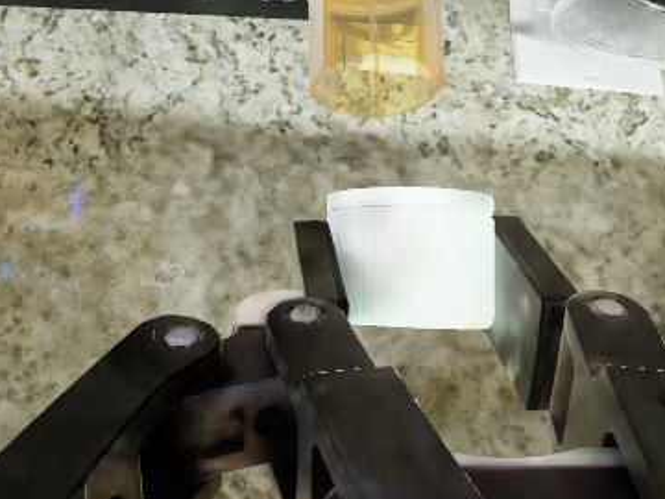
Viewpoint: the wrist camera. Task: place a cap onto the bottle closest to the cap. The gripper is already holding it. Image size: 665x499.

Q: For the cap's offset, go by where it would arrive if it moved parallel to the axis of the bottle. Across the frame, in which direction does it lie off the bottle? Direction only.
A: right

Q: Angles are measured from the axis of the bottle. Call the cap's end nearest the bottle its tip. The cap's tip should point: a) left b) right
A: a

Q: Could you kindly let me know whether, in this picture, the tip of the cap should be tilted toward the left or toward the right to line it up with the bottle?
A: The tip should be tilted toward the left.

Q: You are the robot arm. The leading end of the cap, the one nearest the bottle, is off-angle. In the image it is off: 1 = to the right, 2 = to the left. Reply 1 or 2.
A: 1

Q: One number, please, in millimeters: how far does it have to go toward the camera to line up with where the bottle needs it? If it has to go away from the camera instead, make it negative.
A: +7.6 mm

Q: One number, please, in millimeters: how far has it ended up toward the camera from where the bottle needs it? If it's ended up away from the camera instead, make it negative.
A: -7.6 mm

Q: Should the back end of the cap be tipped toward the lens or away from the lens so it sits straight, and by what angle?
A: Toward the lens, 16°

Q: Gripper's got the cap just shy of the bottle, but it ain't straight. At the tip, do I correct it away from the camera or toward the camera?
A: Away

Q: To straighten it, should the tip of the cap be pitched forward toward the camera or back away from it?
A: The tip should be pitched back away from the camera.
